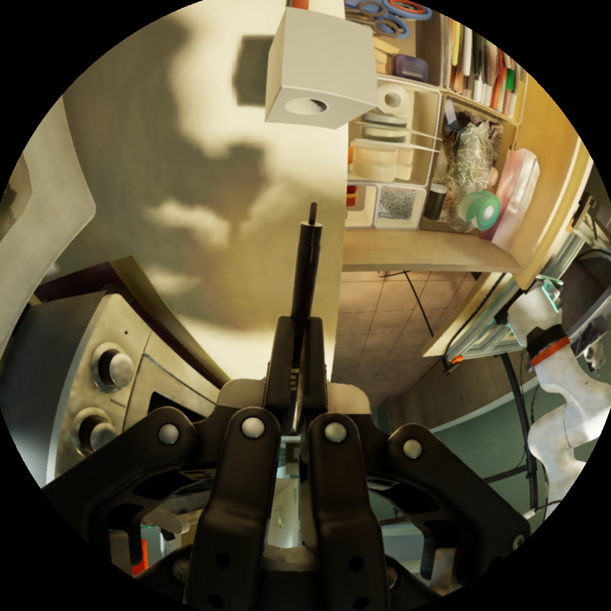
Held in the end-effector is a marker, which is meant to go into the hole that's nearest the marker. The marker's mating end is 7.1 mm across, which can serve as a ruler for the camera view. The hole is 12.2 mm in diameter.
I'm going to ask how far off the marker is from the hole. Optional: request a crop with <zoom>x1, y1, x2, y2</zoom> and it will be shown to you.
<zoom>180, 70, 460, 350</zoom>
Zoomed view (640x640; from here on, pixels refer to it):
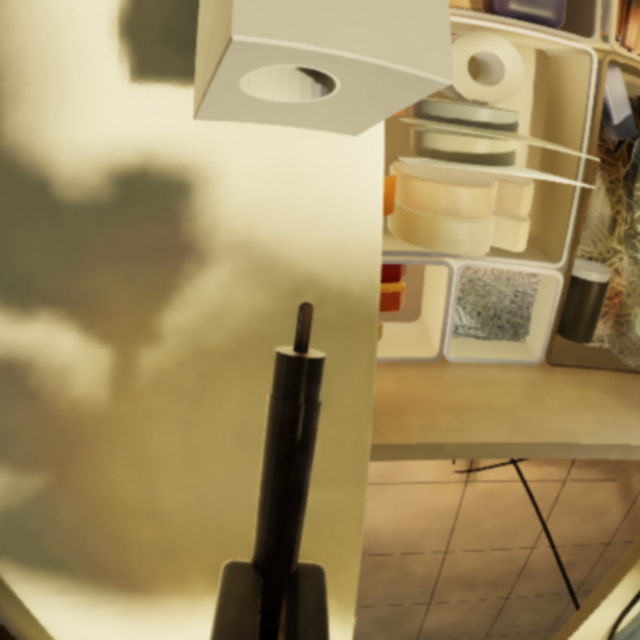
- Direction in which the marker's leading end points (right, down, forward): [0.11, -0.84, -0.53]
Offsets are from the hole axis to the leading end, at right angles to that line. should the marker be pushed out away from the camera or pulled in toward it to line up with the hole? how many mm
pushed out away from the camera, 4.4 mm
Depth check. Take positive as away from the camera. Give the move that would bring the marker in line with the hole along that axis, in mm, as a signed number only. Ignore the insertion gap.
+4.4
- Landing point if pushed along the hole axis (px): x=310, y=72
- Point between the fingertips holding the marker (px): x=268, y=604
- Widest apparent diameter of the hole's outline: 93 px
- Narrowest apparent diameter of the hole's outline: 35 px
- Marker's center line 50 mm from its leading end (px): x=267, y=618
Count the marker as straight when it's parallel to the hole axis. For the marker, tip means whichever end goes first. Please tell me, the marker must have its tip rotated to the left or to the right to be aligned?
To the left.
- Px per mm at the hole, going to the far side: 2.9
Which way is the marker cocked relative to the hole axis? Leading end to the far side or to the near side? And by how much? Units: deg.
Near side, 6°
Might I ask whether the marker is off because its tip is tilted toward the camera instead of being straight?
Yes
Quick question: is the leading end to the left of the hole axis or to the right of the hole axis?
Right
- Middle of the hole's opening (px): x=289, y=85
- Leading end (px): x=307, y=301
